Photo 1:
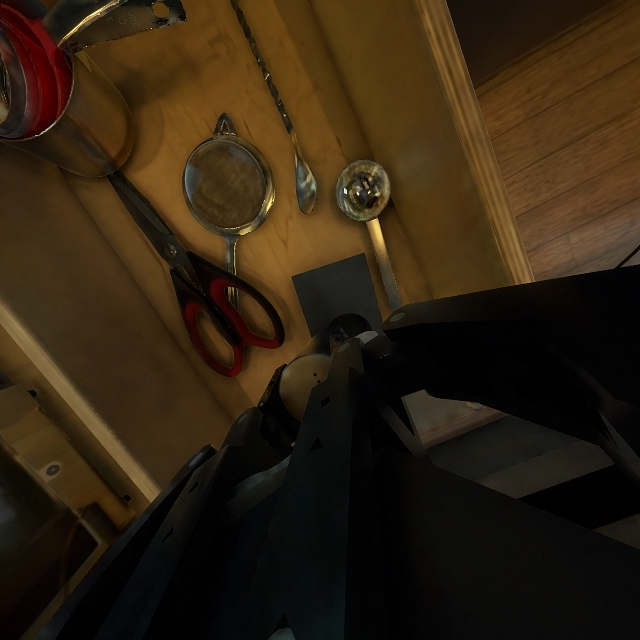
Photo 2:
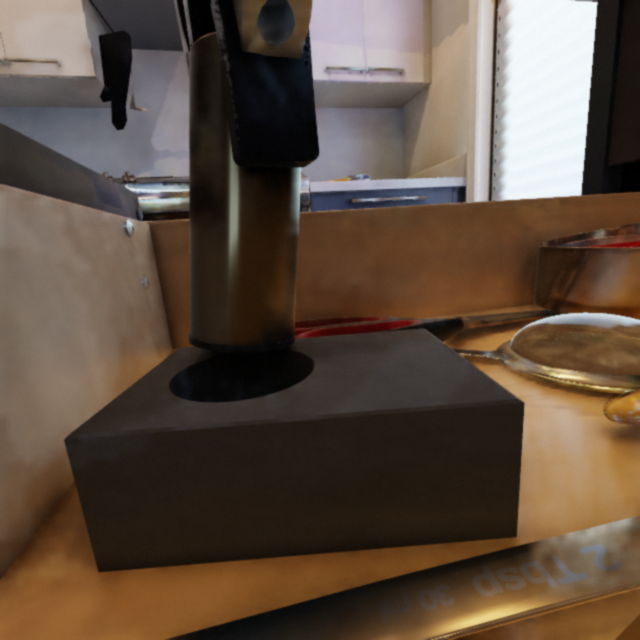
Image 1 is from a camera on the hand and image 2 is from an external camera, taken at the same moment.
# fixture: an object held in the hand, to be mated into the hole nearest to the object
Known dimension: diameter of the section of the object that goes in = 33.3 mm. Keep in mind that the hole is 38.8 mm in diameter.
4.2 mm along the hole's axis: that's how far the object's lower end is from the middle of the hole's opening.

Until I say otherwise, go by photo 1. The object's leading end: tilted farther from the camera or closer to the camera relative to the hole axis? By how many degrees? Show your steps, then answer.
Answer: Leading end at (330, 347)
50 mm back along its center line: (324, 367)
If it were straight, that would be at (333, 376)
The difference has a component of 10.1 px closer to the camera
At about 1.65 px/mm, that's 10.1 / 1.65 = 6.1 mm
Its rear end leans asin(6.1 / 50) = 7° that way, so its leading end points farther from the camera
Answer: 7° farther

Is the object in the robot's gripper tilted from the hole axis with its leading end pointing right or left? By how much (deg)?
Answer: 4° right

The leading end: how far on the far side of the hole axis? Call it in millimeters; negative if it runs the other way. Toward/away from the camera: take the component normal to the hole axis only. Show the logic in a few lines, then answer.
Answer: Photo 1: leading end at (330, 347), hole at (349, 336)
Photo 2: leading end at (243, 339), hole at (244, 370)
Let g be the gap along the axis, d the offset away from photo 1's camera, and s the offset to the right in photo 1
s ≈ -17.0 mm
In photo 1 it looks 2.1 mm out along the axis: 0.3 g + 0.94 d + 0.16 s = 2.1
In photo 2 it looks 9.7 mm out along the axis: 0.94 g + 0.09 d - 0.32 s = 9.7
Solving: g = 4.2 mm, d = 3.8 mm
Answer: +3.8

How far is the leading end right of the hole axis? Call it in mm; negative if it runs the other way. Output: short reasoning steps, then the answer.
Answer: Leading end at (330, 347), hole at (349, 336)
Gap along the axis ≈ 4.2 mm
Pushed straight in, it lands at (330, 345)
Its miss has a component of 20.5 px left
Scale that way ≈ 1.21 px/mm
Offset = 20.5 / 1.21 = 16.9 mm
Answer: -16.9
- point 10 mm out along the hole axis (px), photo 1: (350, 340)
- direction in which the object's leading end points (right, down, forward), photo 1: [0.12, -0.09, 0.99]
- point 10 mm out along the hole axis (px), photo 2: (240, 335)
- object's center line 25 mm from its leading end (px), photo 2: (244, 261)
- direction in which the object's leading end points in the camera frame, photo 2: [-0.05, 0.99, 0.15]
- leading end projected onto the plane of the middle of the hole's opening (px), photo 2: (245, 352)

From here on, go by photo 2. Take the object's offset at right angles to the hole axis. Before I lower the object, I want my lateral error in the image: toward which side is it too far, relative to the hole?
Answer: The right.

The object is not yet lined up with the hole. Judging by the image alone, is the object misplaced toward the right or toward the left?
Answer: Toward the right

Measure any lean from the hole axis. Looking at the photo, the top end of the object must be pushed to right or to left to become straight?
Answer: left
